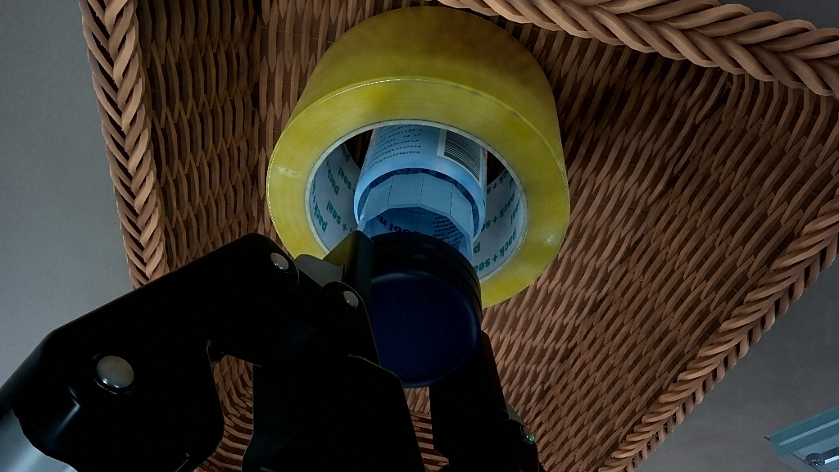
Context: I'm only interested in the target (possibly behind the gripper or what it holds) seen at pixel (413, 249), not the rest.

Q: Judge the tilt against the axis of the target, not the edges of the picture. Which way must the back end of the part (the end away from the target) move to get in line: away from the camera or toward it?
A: Away from the camera
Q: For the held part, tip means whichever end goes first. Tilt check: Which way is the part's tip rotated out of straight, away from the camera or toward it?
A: The tip is rotated 9° away from the camera.
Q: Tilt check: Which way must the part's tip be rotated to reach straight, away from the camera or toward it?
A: The tip must be rotated 9° toward the camera.
